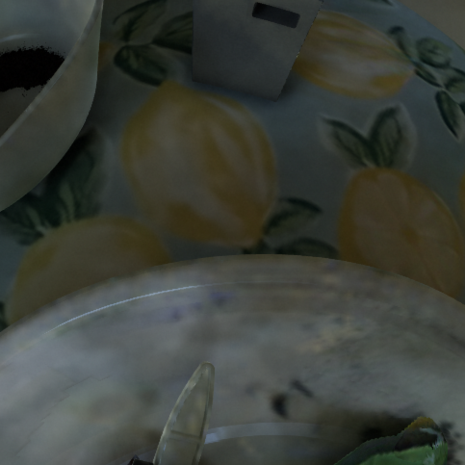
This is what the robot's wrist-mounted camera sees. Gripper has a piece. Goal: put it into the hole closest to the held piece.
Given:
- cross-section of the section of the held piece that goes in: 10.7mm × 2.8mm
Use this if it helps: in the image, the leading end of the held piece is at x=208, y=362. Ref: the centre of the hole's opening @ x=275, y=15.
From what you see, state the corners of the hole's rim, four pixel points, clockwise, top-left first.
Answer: x=254, y=1, x=301, y=14, x=295, y=29, x=251, y=16
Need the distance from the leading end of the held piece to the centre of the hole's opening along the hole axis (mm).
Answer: 120.7 mm
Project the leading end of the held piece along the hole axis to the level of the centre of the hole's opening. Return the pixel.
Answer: x=304, y=21
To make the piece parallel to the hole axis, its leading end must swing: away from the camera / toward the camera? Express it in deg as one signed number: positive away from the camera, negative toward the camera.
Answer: -1
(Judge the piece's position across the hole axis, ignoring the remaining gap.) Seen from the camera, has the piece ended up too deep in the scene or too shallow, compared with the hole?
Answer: Too shallow
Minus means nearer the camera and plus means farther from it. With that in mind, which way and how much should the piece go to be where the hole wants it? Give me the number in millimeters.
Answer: +1.2 mm
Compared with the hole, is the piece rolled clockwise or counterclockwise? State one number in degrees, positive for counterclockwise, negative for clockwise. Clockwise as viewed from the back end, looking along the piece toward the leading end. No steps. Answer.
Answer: -10
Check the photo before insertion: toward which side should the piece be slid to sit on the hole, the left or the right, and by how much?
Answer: The left, 10.0 mm
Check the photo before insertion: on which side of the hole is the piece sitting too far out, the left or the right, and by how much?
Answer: The right, 10.0 mm
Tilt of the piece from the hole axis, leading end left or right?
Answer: Right
